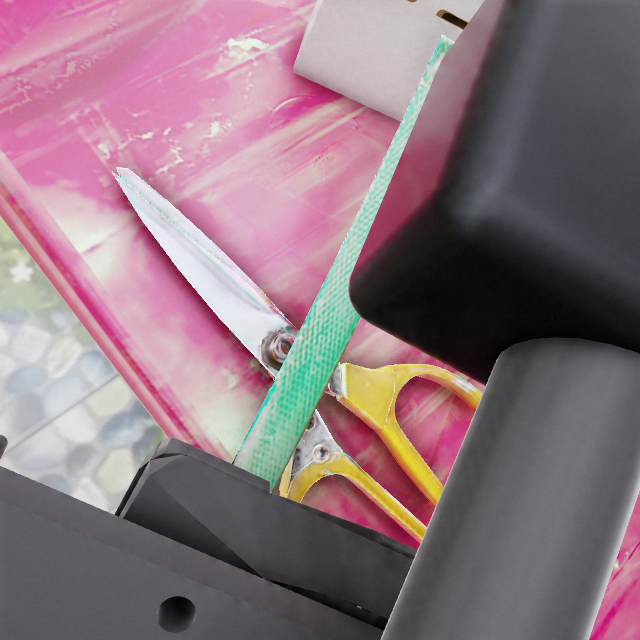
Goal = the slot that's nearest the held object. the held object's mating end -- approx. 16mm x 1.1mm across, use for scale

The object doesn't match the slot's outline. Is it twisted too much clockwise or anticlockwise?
anticlockwise
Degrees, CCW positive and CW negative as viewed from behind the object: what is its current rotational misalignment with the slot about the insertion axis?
3°
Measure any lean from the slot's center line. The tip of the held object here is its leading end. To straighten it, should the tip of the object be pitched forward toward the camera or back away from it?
The tip should be pitched back away from the camera.
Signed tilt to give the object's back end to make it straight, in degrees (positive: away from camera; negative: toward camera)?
-7°
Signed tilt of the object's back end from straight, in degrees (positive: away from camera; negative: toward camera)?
+7°
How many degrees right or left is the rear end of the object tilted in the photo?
12° left.
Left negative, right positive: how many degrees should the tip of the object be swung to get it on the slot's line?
-12°
